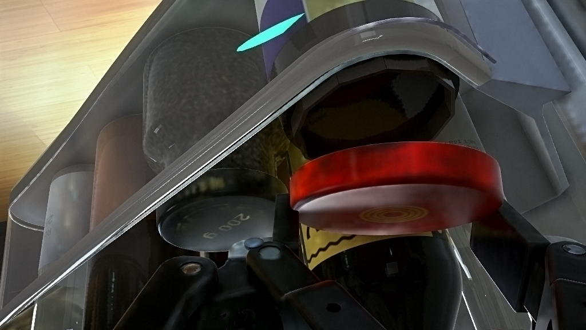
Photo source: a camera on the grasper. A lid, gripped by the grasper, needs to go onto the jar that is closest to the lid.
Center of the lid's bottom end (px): [390, 180]
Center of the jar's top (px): [375, 126]
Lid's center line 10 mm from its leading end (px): [393, 211]
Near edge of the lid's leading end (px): [375, 143]
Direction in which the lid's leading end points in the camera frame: [0.00, -0.94, 0.35]
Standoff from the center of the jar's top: 23.9 mm
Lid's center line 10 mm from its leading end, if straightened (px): [399, 208]
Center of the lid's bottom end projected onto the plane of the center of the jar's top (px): [372, 120]
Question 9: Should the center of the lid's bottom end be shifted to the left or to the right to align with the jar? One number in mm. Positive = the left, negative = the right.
-0.4
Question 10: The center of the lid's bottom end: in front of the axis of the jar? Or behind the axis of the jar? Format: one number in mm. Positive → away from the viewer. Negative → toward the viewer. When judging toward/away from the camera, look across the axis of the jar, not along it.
-4.5
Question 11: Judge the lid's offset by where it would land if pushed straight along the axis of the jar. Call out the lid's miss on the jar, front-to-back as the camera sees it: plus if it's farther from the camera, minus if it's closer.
-4.5 mm
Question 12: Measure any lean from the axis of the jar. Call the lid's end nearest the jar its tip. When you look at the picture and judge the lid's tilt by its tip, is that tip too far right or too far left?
The tip is too far right.
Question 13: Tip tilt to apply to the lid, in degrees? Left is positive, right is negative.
+12°
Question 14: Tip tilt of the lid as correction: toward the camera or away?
As correction, the tip should be tilted 7° away from the camera.
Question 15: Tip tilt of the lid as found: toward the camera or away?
As found, the tip is tilted 7° toward the camera.
